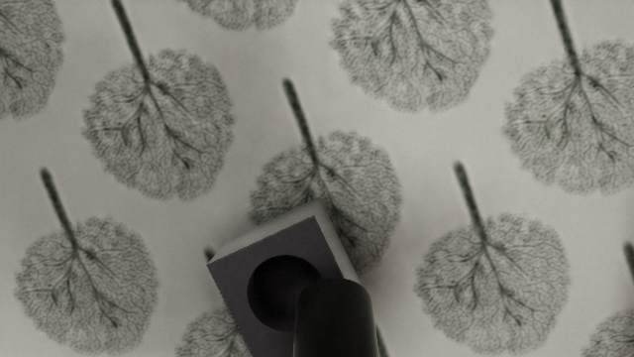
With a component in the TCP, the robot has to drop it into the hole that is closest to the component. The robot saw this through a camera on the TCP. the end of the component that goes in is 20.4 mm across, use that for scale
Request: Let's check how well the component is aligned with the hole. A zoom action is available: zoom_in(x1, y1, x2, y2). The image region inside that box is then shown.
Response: zoom_in(220, 97, 480, 357)
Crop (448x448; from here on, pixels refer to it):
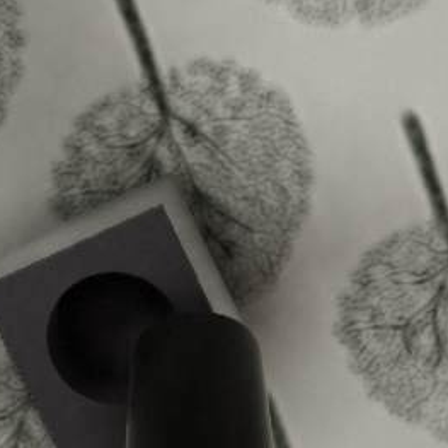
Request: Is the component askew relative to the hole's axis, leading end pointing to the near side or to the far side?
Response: Near side
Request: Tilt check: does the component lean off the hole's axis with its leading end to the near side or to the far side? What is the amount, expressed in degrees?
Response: 23 degrees to the near side
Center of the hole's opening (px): [114, 338]
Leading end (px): [196, 361]
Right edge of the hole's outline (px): [181, 351]
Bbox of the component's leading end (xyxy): [130, 310, 262, 408]
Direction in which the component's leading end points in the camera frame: [0.01, -0.51, 0.86]
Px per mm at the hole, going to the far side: 6.0
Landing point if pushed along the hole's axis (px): [197, 347]
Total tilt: 24 degrees
